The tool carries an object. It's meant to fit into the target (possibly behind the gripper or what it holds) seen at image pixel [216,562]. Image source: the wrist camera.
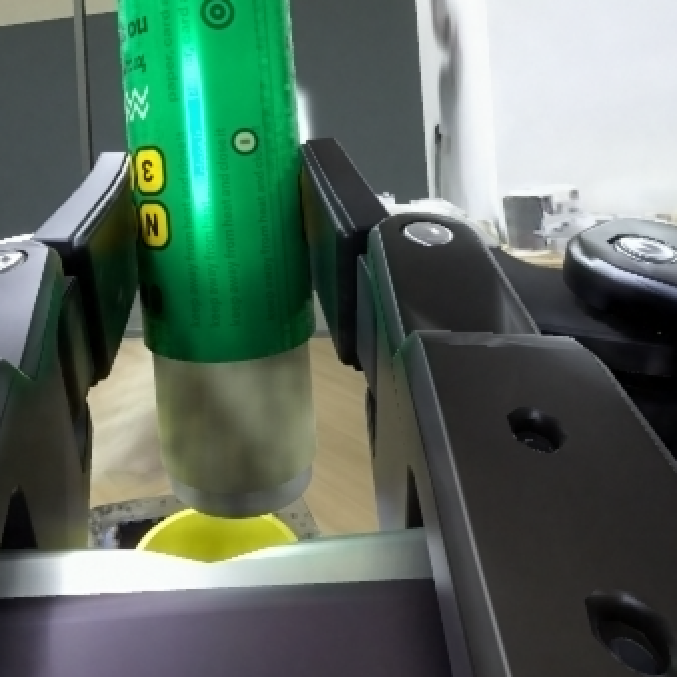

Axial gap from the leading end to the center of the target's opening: 15 mm
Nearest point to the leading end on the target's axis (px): (210, 474)
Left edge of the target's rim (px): (136, 568)
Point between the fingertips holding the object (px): (220, 197)
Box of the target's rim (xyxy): [136, 508, 297, 634]
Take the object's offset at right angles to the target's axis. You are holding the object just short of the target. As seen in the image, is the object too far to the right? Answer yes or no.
Yes
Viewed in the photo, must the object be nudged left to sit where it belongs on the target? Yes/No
Yes
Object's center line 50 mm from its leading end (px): (217, 184)
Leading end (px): (241, 472)
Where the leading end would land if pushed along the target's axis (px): (247, 560)
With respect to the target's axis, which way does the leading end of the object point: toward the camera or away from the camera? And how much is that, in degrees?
0°
